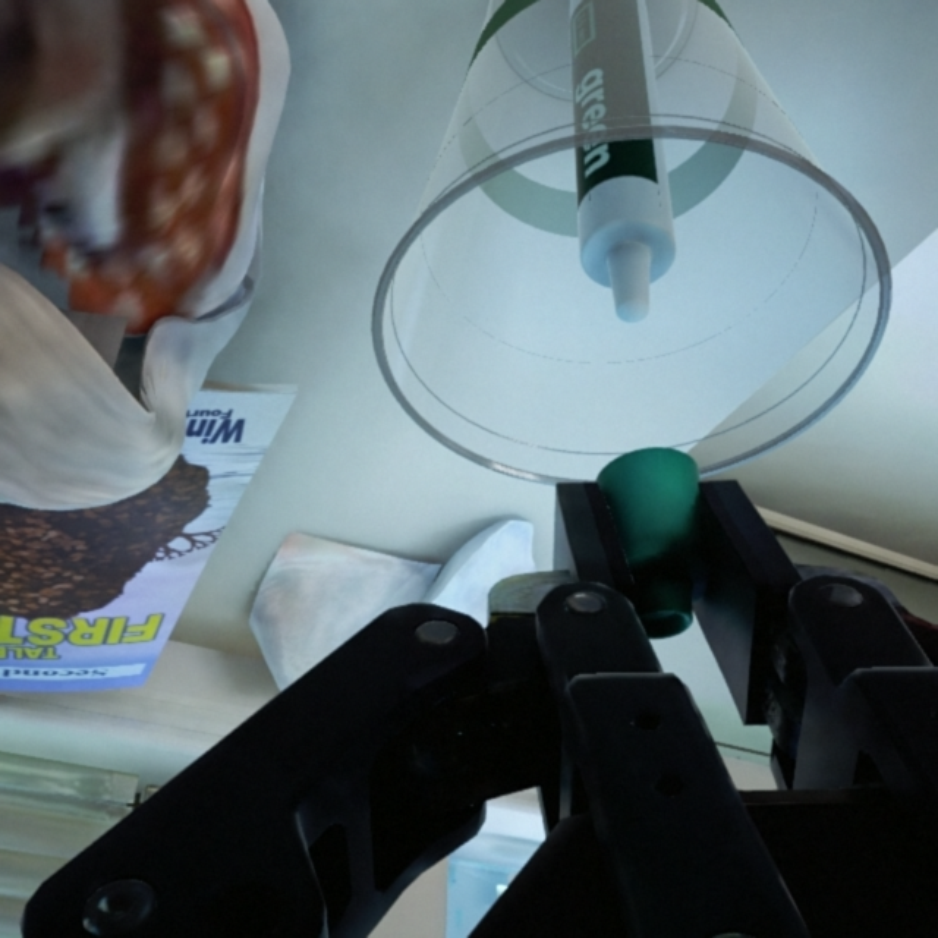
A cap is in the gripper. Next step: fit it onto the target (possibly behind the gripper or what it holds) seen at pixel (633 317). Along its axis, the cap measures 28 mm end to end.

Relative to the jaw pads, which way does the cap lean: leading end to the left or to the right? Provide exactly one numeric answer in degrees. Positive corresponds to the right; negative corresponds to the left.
2

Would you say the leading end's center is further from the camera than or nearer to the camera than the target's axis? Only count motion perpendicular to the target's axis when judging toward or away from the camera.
Further

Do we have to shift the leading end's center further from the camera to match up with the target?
No

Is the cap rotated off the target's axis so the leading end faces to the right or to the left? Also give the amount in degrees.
0°

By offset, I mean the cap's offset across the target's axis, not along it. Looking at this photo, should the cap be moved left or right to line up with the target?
It should be moved right.

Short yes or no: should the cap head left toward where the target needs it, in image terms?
No
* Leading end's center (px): (645, 476)
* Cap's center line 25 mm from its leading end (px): (658, 610)
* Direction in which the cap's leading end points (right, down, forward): [0.02, -0.81, 0.58]
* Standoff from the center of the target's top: 2.98 cm
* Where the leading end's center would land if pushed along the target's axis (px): (632, 344)
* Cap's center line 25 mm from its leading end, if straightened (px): (658, 609)
